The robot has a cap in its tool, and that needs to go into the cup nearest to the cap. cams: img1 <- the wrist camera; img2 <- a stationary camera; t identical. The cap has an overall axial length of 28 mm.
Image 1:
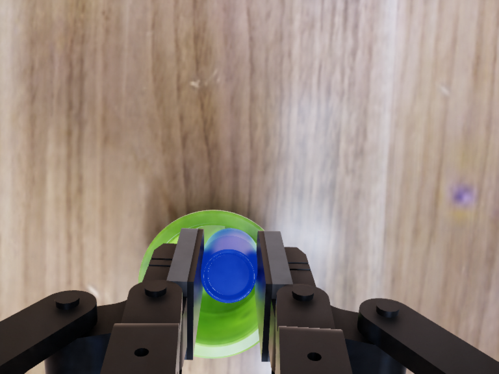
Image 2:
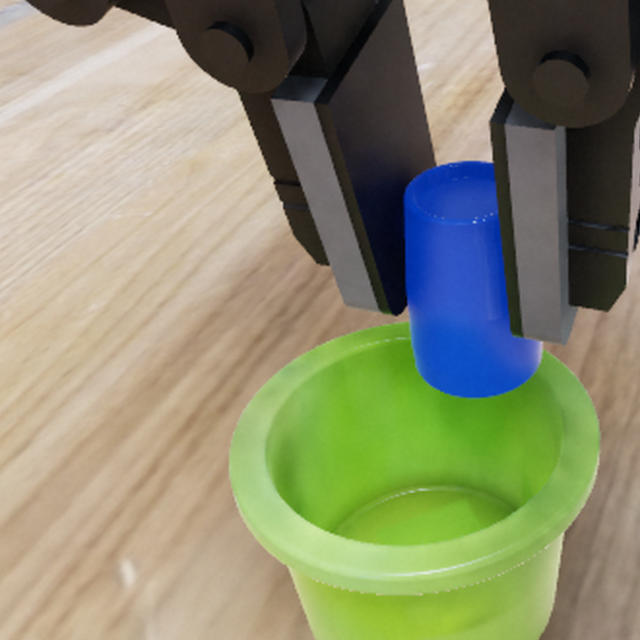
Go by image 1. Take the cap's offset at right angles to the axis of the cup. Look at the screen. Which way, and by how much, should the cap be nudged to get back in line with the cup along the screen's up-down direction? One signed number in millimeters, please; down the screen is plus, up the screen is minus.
+11.3 mm
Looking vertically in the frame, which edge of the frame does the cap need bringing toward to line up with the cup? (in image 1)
The bottom edge
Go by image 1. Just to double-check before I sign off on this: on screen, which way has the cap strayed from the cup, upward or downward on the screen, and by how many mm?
Upward, 11.3 mm
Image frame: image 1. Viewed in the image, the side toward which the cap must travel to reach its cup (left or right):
Left
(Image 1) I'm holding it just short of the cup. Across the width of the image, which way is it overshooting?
To the right.
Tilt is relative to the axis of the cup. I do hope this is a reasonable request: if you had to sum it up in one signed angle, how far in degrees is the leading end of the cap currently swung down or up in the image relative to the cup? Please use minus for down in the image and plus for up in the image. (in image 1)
+3°
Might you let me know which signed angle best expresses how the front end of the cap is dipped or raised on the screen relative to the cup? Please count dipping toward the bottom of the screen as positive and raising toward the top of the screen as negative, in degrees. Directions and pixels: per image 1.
-3°
